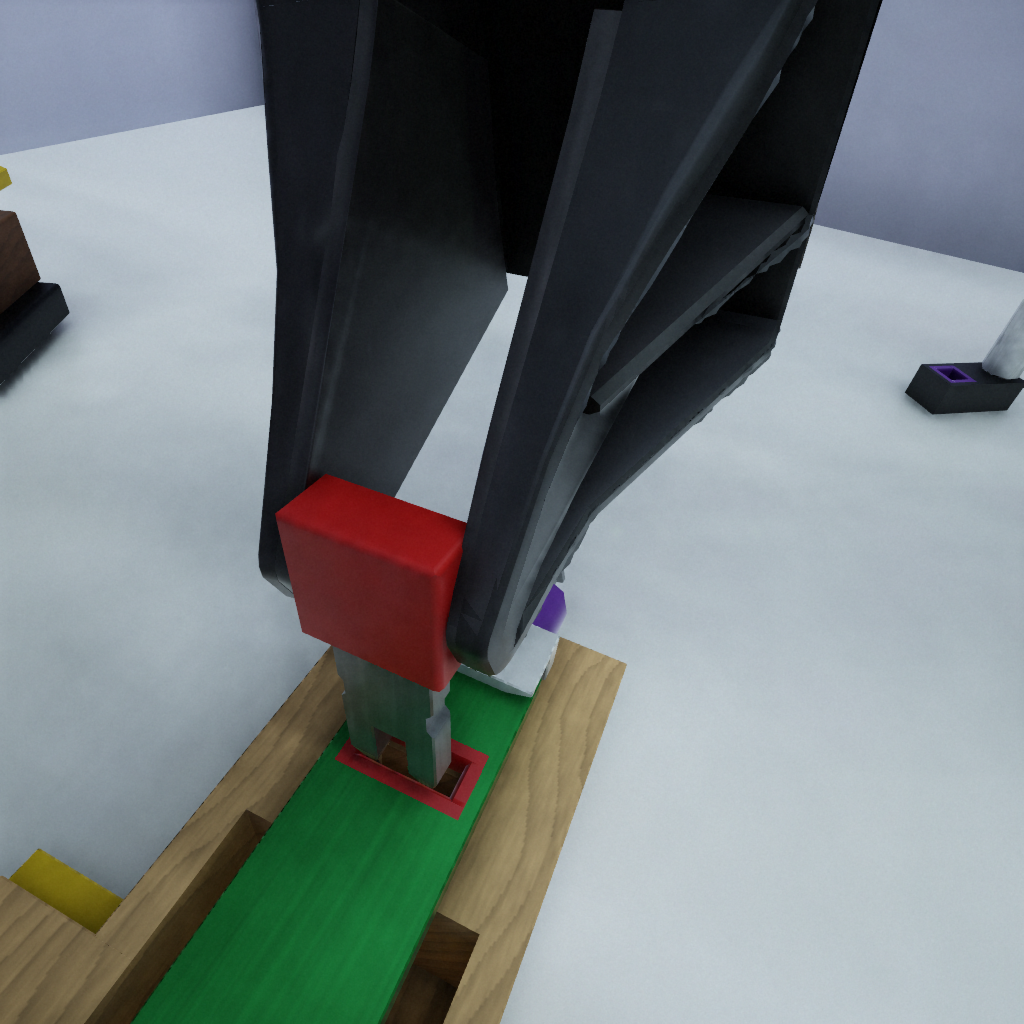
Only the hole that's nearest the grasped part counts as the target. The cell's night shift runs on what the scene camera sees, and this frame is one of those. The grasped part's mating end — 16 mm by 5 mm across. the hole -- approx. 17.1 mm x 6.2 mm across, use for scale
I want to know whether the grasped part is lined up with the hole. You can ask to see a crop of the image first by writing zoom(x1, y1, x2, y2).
zoom(140, 390, 650, 900)
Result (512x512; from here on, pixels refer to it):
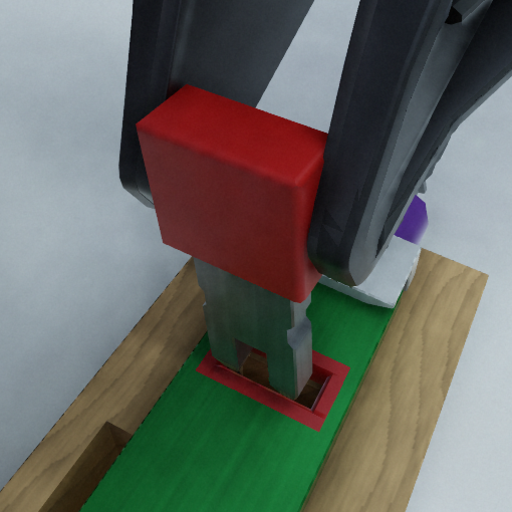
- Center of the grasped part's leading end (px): (263, 376)
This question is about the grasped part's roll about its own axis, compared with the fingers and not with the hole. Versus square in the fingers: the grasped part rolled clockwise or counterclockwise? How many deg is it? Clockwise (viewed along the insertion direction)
2° clockwise
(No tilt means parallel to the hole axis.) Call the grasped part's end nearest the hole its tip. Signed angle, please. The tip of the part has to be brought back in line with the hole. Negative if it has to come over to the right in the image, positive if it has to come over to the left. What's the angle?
3°
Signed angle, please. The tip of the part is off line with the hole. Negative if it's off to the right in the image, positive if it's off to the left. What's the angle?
-3°
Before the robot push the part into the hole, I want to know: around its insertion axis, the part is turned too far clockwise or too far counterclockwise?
Too far clockwise
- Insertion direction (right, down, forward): [-0.11, 0.74, 0.66]
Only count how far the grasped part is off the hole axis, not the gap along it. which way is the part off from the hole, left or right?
left
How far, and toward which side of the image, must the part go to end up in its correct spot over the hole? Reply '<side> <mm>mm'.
right 1.8mm
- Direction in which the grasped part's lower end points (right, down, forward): [-0.05, 0.78, 0.62]
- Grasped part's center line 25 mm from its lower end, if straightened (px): (262, 288)
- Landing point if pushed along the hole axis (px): (263, 384)
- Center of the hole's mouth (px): (274, 369)
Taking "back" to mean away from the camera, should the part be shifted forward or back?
back
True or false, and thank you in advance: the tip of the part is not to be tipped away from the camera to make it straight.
False
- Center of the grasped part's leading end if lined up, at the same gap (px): (274, 361)
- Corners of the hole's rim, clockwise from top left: (239, 332), (329, 374), (311, 409), (218, 363)
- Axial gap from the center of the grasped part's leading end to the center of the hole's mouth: 2.6 mm
